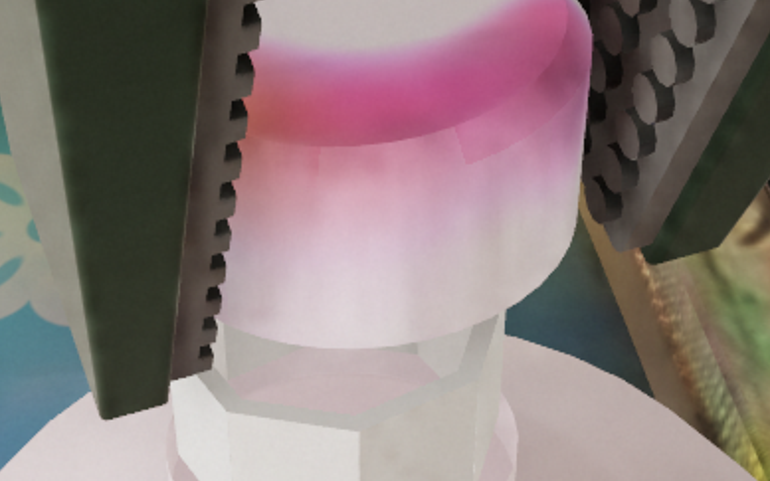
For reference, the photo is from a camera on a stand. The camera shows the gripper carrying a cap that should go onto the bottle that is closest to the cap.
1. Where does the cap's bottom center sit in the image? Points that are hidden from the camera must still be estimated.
(357, 215)

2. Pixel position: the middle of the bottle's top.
(333, 314)

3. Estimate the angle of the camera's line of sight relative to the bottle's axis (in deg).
46°

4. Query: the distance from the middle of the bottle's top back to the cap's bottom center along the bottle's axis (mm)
4 mm

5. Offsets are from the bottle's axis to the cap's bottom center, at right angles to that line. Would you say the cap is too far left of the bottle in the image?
No

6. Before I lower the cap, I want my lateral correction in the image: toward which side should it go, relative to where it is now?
The left.

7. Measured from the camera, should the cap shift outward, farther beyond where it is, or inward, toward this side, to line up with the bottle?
Inward

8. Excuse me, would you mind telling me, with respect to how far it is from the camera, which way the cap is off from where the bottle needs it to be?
Too far from the camera

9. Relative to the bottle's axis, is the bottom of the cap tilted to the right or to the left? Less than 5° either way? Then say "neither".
neither

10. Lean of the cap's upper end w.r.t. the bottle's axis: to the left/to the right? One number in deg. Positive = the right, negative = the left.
0

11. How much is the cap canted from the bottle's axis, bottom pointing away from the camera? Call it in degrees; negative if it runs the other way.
0
